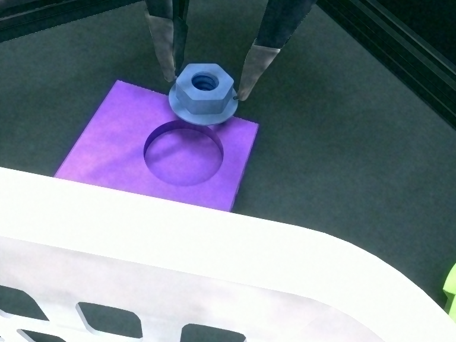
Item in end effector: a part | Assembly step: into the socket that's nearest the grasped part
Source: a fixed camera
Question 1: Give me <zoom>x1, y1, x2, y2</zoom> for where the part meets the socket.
<zoom>70, 30, 300, 260</zoom>
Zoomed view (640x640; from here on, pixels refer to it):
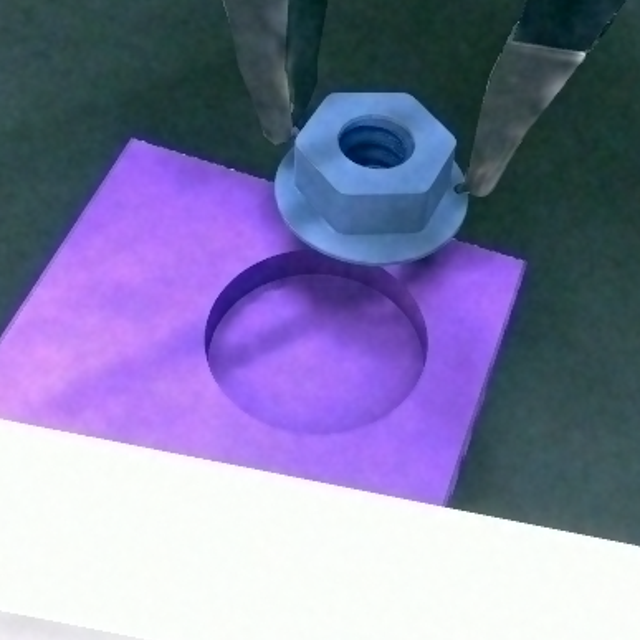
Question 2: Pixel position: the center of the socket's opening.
[317, 337]
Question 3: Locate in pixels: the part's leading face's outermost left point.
[275, 186]
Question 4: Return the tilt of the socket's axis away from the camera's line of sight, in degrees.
33.7 degrees
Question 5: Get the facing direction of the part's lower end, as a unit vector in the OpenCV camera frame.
[-0.12, 0.56, 0.82]
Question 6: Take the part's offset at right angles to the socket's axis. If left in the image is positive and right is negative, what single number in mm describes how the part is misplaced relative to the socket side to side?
-8.0 mm
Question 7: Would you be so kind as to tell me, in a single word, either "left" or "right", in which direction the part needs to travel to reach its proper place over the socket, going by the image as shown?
left
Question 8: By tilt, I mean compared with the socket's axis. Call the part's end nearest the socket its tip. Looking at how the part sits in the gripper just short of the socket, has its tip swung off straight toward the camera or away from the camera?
Its tip has swung 3.0° toward the camera.
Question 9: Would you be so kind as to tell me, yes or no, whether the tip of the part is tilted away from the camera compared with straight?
No
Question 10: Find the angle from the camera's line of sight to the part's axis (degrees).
44.7 degrees
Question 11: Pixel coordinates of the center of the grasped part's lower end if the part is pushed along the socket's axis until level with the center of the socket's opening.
[368, 239]
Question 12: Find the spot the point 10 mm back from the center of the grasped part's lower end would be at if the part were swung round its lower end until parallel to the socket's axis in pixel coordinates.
[375, 154]
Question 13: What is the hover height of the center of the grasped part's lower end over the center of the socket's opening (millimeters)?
12.4 mm
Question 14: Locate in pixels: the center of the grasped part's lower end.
[372, 194]
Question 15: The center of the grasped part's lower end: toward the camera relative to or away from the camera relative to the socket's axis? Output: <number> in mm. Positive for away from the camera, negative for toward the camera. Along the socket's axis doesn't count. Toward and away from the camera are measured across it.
22.5
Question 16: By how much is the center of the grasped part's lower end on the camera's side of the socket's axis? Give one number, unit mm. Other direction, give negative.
-22.5
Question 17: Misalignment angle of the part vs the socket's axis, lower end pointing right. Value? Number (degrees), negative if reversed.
-0.1
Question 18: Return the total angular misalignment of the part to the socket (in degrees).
3.1 degrees
